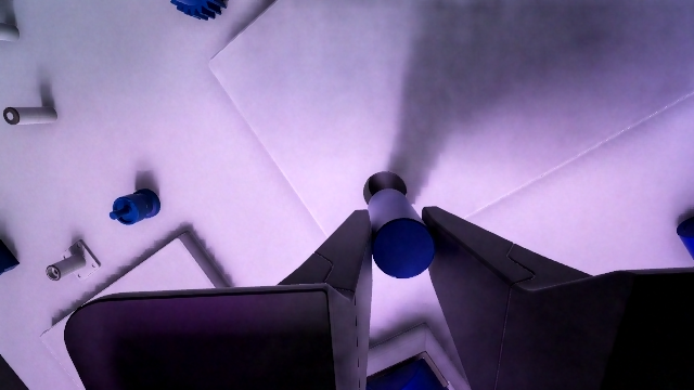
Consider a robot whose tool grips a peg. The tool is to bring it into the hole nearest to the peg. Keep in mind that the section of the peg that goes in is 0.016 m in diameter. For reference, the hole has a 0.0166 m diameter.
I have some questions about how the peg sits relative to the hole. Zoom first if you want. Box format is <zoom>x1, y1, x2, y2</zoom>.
<zoom>300, 150, 440, 290</zoom>
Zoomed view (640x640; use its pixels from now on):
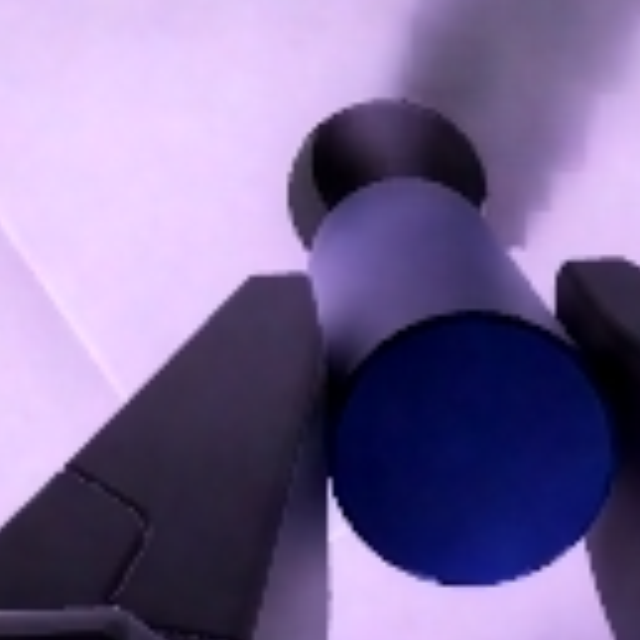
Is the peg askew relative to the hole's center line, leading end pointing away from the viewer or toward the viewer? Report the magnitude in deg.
8 degrees away
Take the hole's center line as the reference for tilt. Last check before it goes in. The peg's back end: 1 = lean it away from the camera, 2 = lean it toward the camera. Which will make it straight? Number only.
1
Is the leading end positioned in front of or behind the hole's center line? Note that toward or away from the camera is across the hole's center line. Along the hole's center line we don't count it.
behind
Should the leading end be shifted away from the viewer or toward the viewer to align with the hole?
toward
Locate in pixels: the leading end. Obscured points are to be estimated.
(403, 271)
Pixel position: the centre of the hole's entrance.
(386, 197)
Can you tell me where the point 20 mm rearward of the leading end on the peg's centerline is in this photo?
(425, 326)
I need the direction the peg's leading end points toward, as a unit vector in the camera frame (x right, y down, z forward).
[0.03, -0.16, 0.99]
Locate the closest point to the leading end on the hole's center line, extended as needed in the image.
(382, 207)
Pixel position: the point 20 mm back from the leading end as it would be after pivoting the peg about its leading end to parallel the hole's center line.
(378, 347)
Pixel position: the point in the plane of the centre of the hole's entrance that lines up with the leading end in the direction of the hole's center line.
(407, 259)
